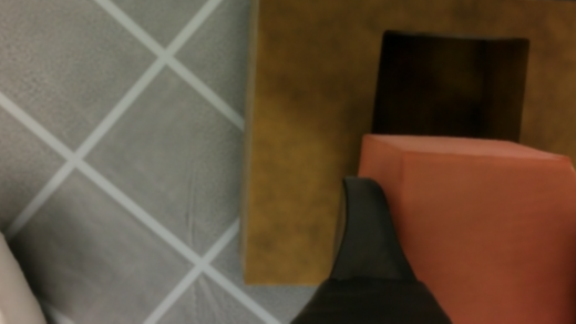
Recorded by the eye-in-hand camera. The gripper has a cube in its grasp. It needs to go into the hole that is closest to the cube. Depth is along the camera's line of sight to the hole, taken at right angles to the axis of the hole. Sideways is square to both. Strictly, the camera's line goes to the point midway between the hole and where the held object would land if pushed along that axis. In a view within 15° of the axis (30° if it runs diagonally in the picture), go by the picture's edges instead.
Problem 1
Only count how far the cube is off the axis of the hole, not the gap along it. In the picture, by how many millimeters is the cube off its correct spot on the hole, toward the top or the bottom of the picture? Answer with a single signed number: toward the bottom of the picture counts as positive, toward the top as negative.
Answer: +24 mm
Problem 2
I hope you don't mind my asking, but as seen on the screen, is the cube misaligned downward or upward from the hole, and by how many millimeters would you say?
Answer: Downward, 24 mm
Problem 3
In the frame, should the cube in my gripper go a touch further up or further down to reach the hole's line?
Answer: up
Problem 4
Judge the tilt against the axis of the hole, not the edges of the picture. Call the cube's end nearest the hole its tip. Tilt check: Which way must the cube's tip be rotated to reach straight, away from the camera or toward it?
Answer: The tip must be rotated 6.1° toward the camera.
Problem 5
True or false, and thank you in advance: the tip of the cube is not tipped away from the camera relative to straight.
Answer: False
